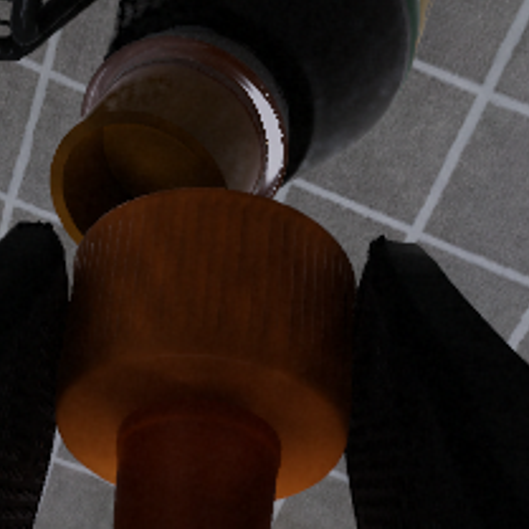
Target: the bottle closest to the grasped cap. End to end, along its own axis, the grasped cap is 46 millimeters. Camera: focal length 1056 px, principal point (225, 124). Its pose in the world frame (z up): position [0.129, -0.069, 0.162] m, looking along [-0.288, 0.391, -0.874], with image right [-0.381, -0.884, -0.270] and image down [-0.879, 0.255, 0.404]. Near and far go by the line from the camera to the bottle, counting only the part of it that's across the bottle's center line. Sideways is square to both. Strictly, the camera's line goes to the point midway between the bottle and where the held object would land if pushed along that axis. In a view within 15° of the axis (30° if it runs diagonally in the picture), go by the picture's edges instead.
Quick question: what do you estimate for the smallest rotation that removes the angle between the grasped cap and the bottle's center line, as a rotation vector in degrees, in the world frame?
[-3, 21, 0]
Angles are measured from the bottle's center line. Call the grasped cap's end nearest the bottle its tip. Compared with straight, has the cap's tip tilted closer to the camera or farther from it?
Closer to the camera.
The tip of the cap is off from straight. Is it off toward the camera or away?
toward
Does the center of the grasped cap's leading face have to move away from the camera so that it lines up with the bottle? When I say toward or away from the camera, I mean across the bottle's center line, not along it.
yes
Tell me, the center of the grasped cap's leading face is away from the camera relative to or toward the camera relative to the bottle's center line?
toward
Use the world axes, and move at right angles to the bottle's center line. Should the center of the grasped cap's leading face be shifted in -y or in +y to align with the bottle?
+y
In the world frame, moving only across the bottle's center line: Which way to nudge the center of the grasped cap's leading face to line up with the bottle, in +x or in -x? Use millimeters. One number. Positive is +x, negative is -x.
6
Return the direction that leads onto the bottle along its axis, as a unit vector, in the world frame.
[0.00, 0.00, -1.00]
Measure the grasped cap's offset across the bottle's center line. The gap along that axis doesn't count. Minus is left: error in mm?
13 mm
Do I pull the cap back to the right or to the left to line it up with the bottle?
left
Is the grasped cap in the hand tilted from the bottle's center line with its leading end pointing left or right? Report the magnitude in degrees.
left, 18°
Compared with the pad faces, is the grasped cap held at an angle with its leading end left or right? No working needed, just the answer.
right
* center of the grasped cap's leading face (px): (214, 282)
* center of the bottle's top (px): (138, 198)
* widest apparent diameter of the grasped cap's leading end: 282 px
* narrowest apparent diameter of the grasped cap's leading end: 178 px
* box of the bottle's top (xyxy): [49, 110, 230, 280]
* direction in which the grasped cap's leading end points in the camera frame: [0.07, -0.68, 0.73]
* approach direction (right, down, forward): [0.27, -0.40, 0.87]
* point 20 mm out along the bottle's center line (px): (77, 280)
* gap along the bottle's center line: 17 mm
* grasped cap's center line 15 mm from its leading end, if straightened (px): (172, 361)
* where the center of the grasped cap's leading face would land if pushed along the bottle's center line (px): (251, 211)
